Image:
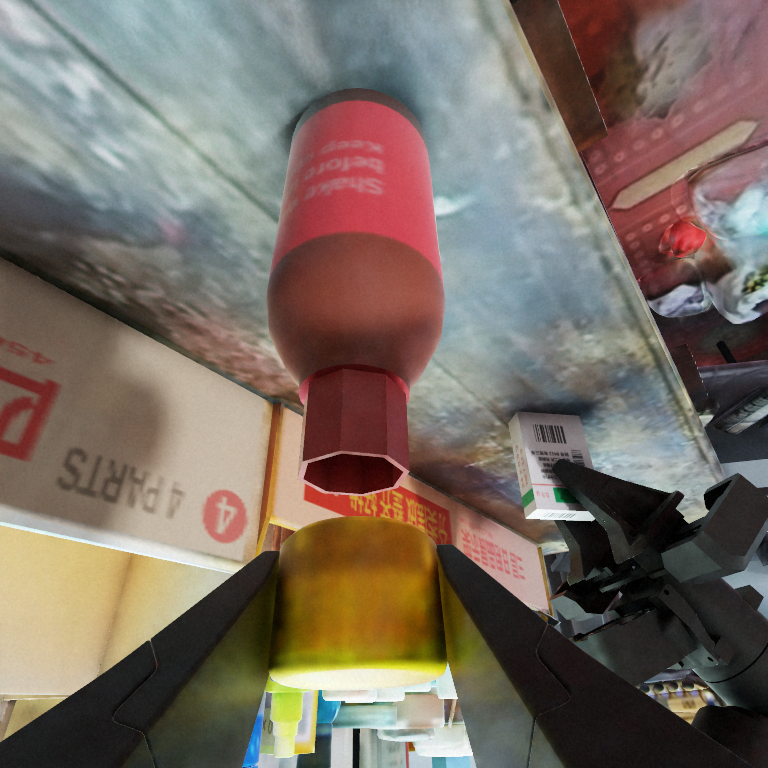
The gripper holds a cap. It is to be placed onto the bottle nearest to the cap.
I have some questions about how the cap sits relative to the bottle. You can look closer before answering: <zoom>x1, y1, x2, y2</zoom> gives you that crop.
<zoom>160, 380, 530, 750</zoom>
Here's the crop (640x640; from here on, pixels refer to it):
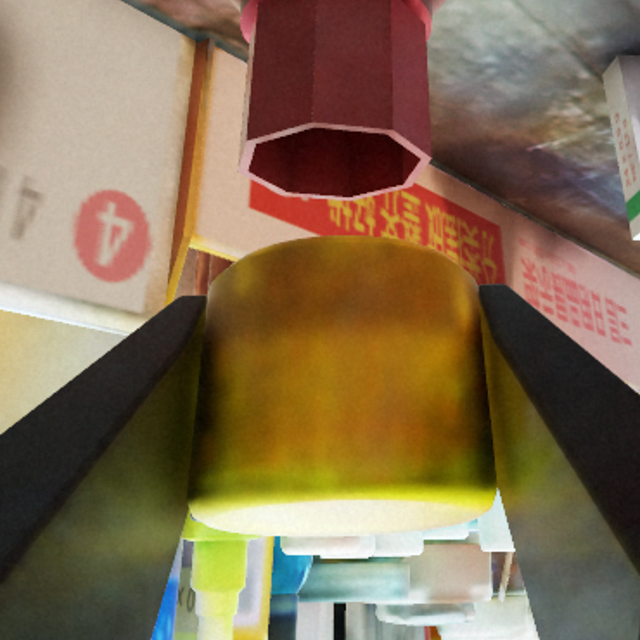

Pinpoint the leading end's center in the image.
x=344, y=281

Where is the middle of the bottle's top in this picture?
x=333, y=165

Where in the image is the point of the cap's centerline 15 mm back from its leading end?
x=343, y=407

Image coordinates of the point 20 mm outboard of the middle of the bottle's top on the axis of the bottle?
x=330, y=305

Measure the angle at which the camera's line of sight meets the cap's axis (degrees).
70

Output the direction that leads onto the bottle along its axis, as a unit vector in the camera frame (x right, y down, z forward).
[-0.02, -0.83, 0.56]

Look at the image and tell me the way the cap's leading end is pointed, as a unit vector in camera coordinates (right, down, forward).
[-0.03, -0.79, 0.61]

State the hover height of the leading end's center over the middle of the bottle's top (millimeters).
18.4

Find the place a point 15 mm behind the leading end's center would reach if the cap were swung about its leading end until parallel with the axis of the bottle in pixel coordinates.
x=342, y=409

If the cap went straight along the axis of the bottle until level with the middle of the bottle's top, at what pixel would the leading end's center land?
x=346, y=149

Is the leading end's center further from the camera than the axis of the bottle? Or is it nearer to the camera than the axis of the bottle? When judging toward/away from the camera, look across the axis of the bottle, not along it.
Nearer

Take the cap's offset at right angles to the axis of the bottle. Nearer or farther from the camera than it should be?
nearer

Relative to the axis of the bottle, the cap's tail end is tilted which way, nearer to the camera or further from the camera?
Nearer

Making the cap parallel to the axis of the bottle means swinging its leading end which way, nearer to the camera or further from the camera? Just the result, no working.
Nearer

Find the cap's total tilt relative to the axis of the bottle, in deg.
4
